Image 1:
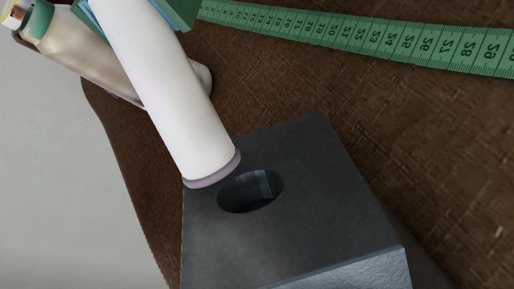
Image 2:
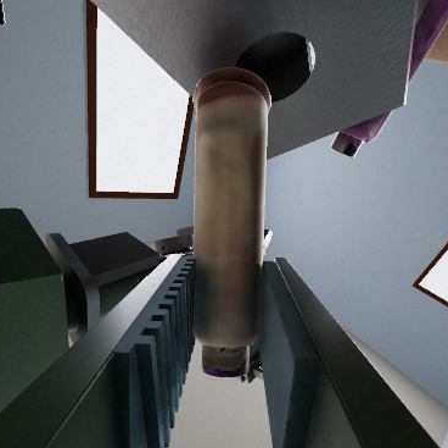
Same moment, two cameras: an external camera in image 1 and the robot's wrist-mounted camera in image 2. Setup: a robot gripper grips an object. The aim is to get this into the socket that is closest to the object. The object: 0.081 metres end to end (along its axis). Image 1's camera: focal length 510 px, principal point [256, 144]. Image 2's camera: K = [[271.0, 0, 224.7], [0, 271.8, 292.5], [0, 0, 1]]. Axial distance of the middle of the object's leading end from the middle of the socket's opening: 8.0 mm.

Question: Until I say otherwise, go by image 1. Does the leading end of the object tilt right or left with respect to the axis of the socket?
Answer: right
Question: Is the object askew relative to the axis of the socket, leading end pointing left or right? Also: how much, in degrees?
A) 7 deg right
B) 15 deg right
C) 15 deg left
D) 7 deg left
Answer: A
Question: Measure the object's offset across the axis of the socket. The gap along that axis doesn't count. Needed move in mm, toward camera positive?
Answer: 10 mm
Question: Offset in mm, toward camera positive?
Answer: -10 mm
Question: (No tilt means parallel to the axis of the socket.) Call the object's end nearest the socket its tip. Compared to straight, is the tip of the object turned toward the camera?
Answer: Yes
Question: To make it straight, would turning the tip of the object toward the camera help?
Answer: No
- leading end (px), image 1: [213, 169]
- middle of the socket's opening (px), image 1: [250, 190]
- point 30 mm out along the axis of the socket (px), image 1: [223, 116]
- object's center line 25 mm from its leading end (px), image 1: [180, 110]
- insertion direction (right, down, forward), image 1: [0.28, 0.85, 0.45]
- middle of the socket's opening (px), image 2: [272, 73]
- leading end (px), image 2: [232, 99]
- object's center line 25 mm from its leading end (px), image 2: [230, 181]
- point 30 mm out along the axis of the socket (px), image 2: [285, 168]
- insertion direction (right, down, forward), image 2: [-0.13, -0.99, 0.03]
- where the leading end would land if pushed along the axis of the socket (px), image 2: [229, 73]
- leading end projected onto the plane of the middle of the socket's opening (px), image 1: [220, 187]
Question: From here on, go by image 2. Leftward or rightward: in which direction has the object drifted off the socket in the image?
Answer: Leftward
